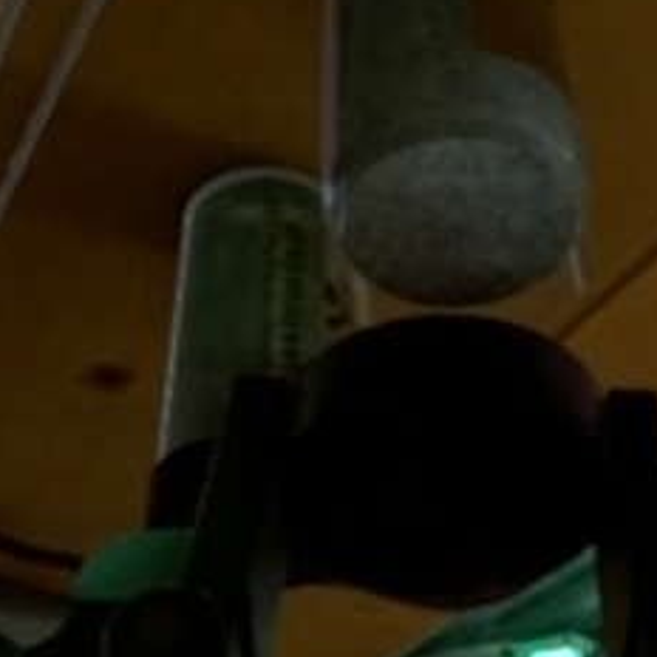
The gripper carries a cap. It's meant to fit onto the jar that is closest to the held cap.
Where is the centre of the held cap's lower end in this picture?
[442, 431]
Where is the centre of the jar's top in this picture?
[458, 230]
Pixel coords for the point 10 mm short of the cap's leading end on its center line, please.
[445, 490]
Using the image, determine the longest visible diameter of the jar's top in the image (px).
235 px
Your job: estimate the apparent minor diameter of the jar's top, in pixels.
166 px
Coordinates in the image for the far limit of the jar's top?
[463, 308]
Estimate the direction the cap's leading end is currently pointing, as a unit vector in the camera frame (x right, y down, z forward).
[-0.06, -0.76, 0.65]
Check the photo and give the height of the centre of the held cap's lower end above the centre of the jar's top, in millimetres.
37.1 mm
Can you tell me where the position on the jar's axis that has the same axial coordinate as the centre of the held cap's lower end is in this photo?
[474, 429]
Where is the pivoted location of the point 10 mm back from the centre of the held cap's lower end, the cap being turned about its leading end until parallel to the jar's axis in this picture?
[446, 495]
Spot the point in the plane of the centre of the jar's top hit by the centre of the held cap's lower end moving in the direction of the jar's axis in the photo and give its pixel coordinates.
[430, 232]
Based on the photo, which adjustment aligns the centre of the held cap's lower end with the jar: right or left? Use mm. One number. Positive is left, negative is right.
-4.3
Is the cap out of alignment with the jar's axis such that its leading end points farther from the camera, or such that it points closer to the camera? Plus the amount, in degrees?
Farther, 6°
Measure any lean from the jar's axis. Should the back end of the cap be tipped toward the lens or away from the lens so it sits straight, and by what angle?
Away from the lens, 6°
